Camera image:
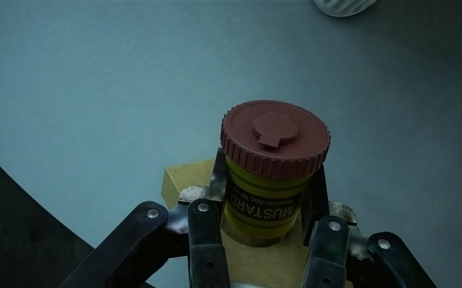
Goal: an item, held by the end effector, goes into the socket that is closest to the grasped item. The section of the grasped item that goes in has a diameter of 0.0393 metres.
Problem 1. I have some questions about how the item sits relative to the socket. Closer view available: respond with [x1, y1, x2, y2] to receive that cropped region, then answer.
[170, 88, 370, 288]
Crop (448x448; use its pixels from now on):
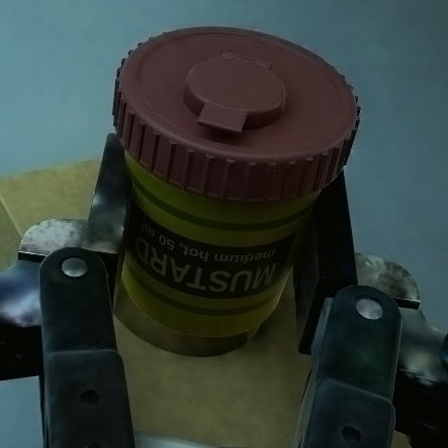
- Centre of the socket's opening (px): x=182, y=286
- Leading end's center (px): x=200, y=276
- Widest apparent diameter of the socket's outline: 171 px
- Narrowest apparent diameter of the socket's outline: 124 px
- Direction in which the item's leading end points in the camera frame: [-0.10, 0.80, 0.59]
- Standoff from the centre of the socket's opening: 6.9 mm
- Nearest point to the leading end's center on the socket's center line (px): x=190, y=267
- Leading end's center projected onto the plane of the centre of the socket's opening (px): x=192, y=295
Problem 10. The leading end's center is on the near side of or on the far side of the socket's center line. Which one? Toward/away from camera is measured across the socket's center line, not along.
Near side
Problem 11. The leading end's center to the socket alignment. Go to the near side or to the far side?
Far side
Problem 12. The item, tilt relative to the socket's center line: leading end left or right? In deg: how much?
Right, 8°
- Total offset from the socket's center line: 3.4 mm
